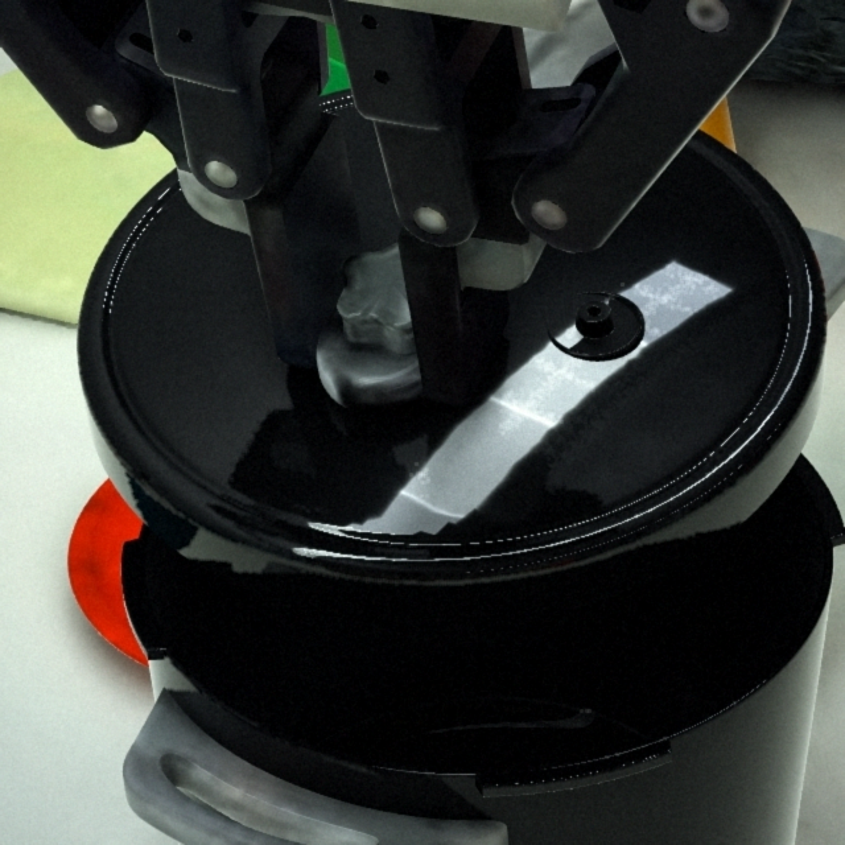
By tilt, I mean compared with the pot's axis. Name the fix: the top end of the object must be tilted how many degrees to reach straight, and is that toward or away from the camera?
10.0 degrees away from the camera
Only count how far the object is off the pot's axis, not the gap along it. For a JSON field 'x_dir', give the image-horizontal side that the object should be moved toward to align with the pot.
right
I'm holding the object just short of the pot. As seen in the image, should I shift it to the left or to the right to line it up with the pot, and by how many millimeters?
To the right, 4.5 mm
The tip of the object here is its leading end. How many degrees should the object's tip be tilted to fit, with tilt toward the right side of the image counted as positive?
-1.6°
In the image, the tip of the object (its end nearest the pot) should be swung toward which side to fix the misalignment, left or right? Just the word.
left
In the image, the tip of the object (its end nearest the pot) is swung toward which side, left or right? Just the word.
right
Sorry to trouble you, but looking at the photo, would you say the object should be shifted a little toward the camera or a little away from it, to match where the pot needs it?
toward
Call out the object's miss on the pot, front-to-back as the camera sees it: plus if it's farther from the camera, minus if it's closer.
+25.3 mm
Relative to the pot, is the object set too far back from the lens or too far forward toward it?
Too far back from the lens, 25.3 mm.
